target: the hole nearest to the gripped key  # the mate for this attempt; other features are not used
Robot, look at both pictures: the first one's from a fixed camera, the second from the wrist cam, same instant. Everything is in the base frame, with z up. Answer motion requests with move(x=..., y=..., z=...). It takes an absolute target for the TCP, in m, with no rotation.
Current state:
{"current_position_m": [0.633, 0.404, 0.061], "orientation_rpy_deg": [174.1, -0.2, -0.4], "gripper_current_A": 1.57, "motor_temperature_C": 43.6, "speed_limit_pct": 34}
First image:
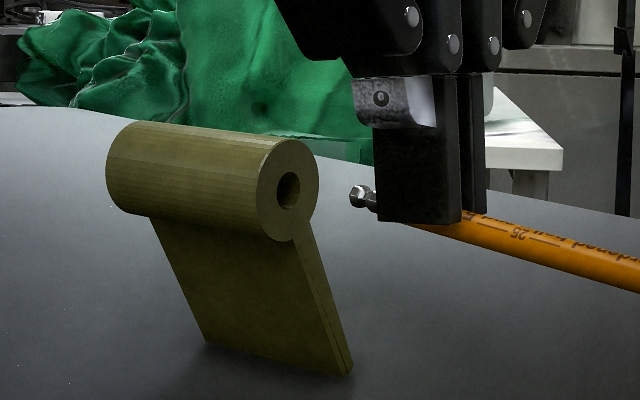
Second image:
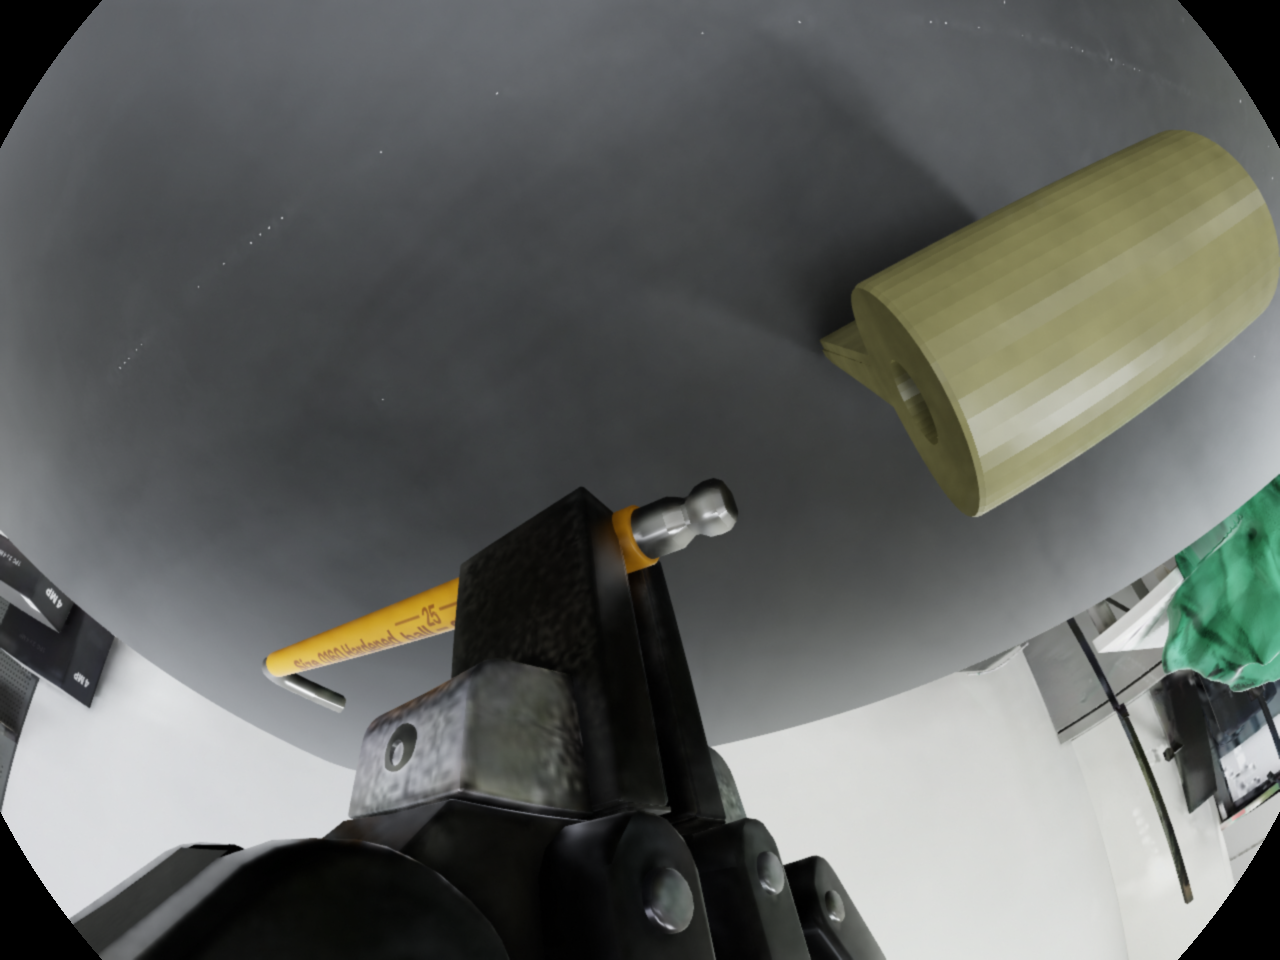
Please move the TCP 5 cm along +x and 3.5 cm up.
move(x=0.683, y=0.404, z=0.096)
